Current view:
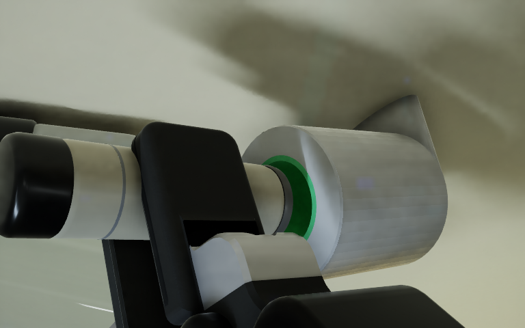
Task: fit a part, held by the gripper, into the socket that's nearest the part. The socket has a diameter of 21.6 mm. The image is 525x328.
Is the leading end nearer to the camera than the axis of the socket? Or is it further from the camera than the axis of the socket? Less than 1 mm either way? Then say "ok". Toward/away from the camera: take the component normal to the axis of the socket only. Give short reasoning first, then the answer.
Leading end at [267, 203], socket at [280, 204]
Gap along the axis ≈ 5.9 mm
Pushed straight in, it lands at [285, 203]
Its miss has a component of 5.2 px nearer to the camera
Scale that way ≈ 2.79 px/mm
Offset = 5.2 / 2.79 = 1.9 mm
=> nearer

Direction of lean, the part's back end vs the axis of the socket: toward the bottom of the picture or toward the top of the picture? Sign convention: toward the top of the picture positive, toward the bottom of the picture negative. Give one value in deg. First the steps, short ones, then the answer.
Leading end at [267, 203]
50 mm back along its center line: [59, 188]
If it were straight, that would be at [59, 213]
The difference has a component of 25.5 px toward the top of the picture
At about 5.56 px/mm, that's 25.5 / 5.56 = 4.6 mm
Its back end leans asin(4.6 / 50) = 5° that way, so its leading end points toward the bottom of the picture
=> 5
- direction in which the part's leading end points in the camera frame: [0.76, 0.10, 0.65]
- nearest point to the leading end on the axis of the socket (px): [262, 205]
